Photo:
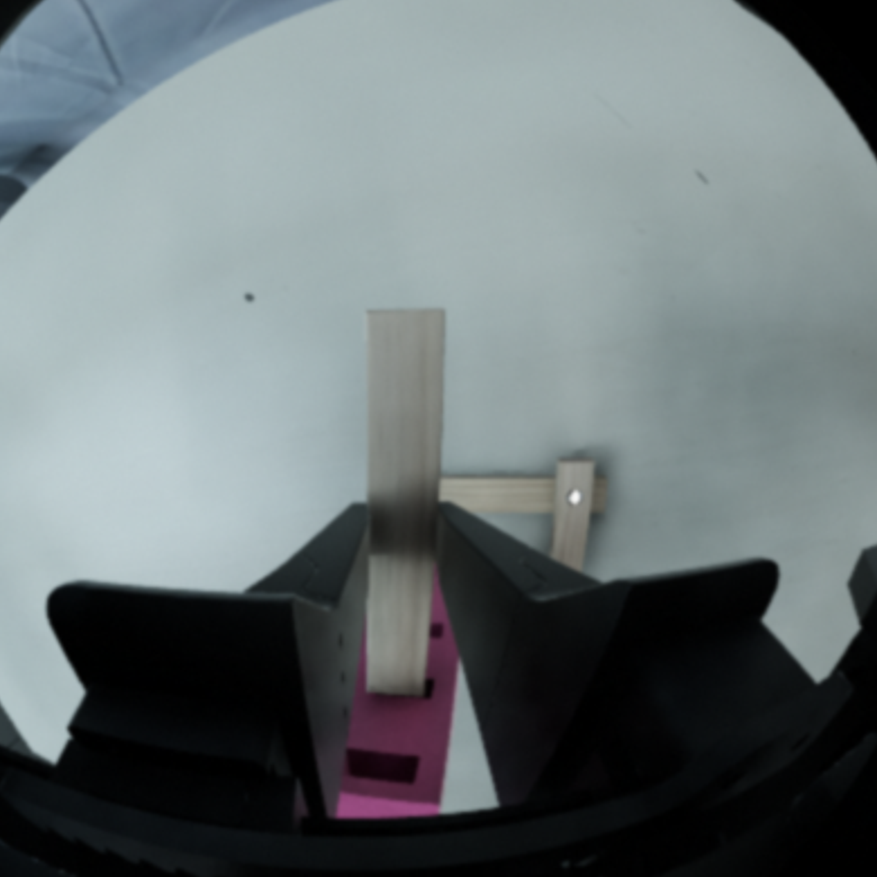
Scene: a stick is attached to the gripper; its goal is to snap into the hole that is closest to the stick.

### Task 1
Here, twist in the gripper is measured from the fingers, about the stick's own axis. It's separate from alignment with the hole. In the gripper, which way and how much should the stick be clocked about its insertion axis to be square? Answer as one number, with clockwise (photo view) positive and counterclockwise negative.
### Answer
-7°
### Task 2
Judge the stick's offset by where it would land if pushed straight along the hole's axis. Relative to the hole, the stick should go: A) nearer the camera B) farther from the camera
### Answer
B
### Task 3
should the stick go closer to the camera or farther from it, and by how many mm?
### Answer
farther from the camera, 2.1 mm
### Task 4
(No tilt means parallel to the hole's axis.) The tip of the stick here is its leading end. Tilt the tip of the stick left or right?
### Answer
Right
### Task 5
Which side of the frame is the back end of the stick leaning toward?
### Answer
Right
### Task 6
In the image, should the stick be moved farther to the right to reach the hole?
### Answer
Yes
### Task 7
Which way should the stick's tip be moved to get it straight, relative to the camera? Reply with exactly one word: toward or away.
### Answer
toward
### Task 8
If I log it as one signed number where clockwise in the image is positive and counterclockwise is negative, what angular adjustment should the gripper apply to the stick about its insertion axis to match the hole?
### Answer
8°
